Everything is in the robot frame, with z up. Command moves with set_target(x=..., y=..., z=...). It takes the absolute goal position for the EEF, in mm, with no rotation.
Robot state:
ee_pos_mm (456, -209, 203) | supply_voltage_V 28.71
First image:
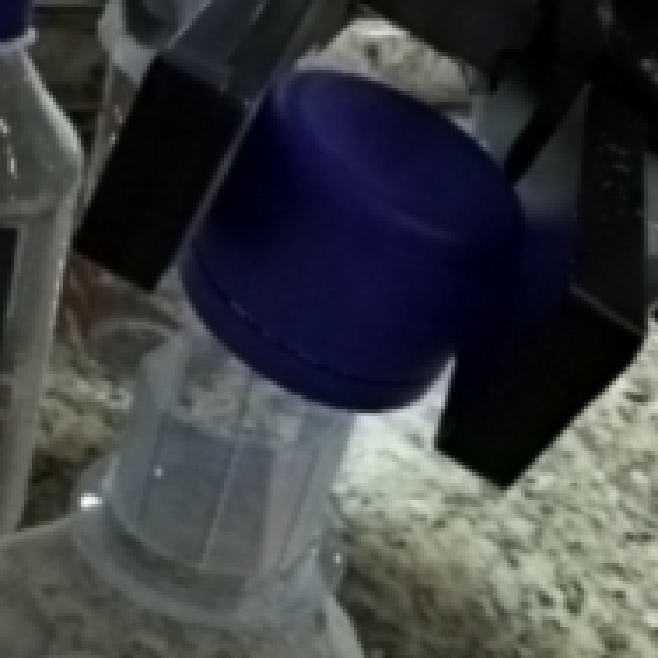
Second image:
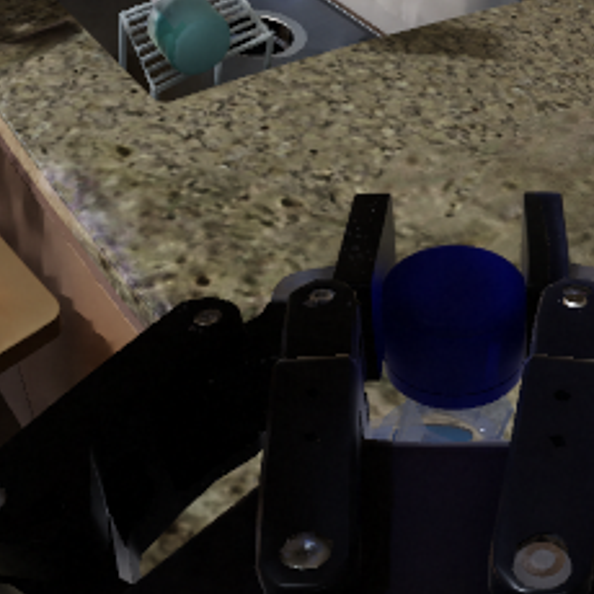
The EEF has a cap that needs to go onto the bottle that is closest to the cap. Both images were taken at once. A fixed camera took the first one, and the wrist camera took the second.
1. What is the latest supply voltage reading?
28.71 V
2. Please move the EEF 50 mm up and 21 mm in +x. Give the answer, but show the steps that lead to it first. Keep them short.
Now at (456, -209, 203)
Move by (21, 0, 50)
x: 456 + 21 = 477
y: -209 + 0 = -209
z: 203 + 50 = 253
So: set_target(x=477, y=-209, z=253)
